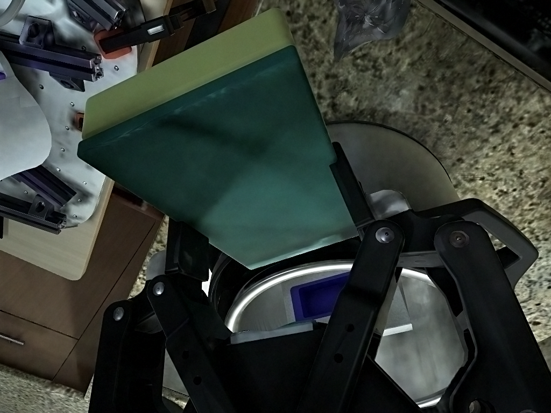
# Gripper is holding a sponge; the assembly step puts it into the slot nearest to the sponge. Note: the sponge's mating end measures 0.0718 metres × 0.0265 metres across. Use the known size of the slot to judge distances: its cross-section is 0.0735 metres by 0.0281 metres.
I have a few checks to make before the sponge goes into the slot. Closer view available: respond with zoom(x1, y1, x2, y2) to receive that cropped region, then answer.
zoom(120, 30, 440, 350)
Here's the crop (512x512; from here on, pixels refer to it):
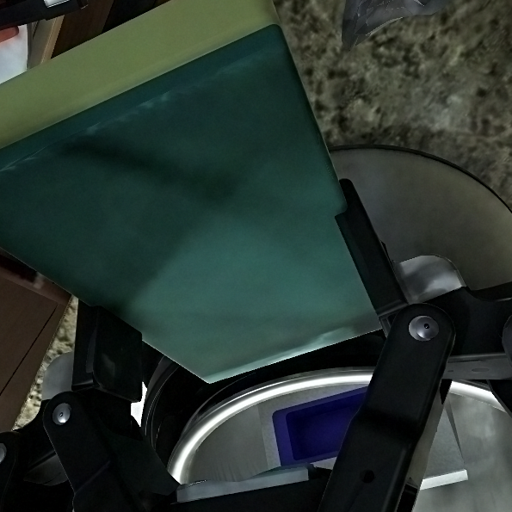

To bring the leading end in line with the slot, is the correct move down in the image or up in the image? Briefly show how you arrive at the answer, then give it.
Leading end at [289, 325], slot at [349, 421]
Gap along the axis ≈ 132.3 mm
Pushed straight in, it lands at [356, 405]
Its miss has a component of 15.8 px up in the image
Scale that way ≈ 1.75 px/mm
Offset = 15.8 / 1.75 = 9.0 mm
Final answer: Down

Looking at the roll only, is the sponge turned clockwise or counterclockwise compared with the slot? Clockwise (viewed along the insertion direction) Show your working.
Across its leading end, its midline runs from [203, 354] to [381, 294]
Matched to the slot, that would run from [202, 351] to [382, 297]
So it's rolled about 2° counterclockwise
Final answer: Counterclockwise

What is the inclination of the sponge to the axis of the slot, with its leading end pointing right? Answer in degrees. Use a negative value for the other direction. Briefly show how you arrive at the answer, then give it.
Leading end at [289, 325]
50 mm back along its center line: [242, 266]
If it were straight, that would be at [240, 267]
The difference has a component of 2.3 px right
At about 3.16 px/mm, that's 2.3 / 3.16 = 0.7 mm
Its tail end leans asin(0.7 / 50) = 1° that way, so its leading end points left
Final answer: -1

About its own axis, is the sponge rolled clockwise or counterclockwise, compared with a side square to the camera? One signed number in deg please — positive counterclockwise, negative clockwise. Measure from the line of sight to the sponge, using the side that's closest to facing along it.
-22
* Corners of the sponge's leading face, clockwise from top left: [198, 324], [371, 265], [393, 326], [208, 385]
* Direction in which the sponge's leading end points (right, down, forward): [0.34, 0.42, 0.84]
